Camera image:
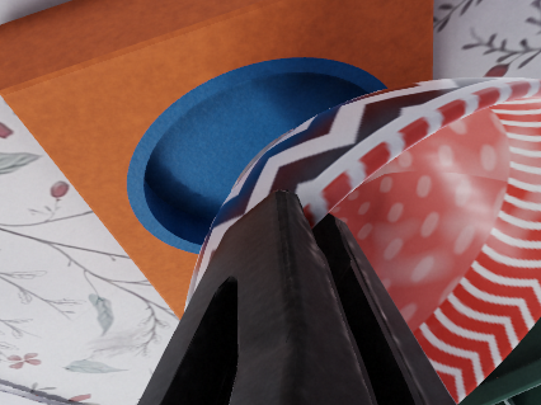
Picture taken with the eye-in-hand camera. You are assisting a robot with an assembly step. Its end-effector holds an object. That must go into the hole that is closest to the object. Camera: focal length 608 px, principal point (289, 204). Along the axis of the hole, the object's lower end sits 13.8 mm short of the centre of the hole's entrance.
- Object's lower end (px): (299, 197)
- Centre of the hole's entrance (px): (271, 173)
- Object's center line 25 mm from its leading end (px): (353, 251)
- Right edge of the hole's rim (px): (389, 130)
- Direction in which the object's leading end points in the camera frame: [-0.53, -0.56, 0.63]
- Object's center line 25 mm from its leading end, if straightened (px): (327, 270)
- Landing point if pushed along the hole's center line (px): (286, 162)

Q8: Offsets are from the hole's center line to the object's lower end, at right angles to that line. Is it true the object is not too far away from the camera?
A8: Yes

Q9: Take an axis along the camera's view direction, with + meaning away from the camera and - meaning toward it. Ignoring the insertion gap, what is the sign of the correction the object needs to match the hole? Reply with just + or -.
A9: +

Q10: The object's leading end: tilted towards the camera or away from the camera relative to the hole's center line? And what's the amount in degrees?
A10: 5.5° away

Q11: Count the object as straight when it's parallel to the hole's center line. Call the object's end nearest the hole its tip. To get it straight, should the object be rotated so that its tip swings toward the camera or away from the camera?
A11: Toward the camera

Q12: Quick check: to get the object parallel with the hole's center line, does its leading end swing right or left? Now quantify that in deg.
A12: 18.2° right

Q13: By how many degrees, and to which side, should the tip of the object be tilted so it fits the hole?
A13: 18.2° to the right

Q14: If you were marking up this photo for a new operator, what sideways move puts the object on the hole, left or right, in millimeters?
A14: Left, 5.3 mm
